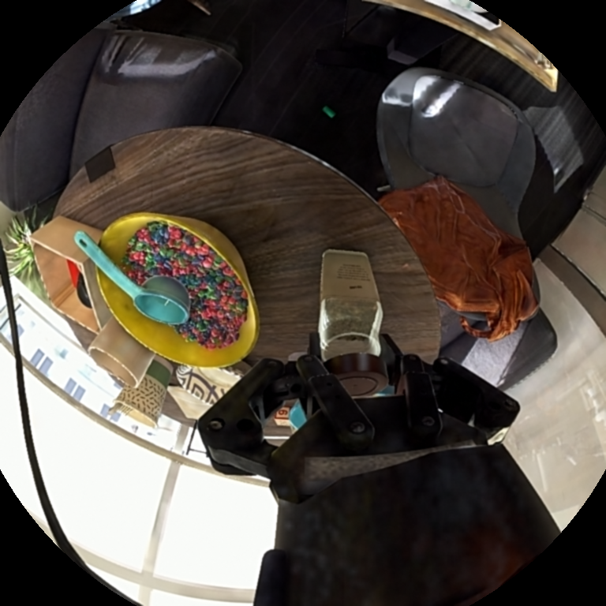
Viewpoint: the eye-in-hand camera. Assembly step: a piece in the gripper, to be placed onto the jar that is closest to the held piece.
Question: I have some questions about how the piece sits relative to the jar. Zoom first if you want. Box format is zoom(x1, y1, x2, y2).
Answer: zoom(300, 300, 410, 410)
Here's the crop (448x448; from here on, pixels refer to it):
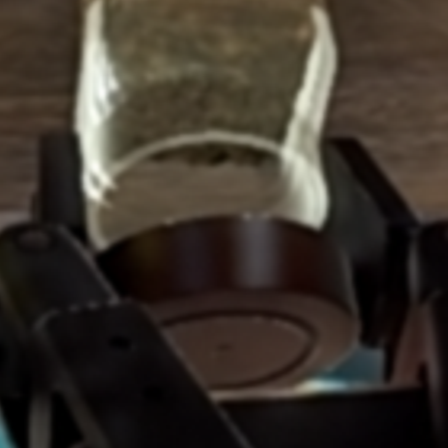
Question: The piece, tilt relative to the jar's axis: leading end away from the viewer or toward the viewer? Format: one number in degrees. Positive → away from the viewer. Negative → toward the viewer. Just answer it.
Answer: -6
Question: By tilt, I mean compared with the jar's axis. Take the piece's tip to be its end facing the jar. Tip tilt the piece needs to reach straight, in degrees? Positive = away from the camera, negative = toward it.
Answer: +6°
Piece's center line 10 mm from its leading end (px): (217, 341)
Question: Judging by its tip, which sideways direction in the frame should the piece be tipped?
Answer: Right
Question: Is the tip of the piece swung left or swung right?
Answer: It's swung left.
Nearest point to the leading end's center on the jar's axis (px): (208, 249)
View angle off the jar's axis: 52°
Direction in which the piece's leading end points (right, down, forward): [0.04, -0.71, 0.70]
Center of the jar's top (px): (206, 216)
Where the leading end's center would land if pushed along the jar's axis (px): (210, 253)
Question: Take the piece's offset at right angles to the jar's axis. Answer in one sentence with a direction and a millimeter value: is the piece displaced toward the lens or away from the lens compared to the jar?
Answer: It is displaced 10.1 mm away from the lens.
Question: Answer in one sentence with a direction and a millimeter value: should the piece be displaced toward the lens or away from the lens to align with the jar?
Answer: It should be displaced 10.1 mm toward the lens.
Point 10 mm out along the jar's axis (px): (210, 267)
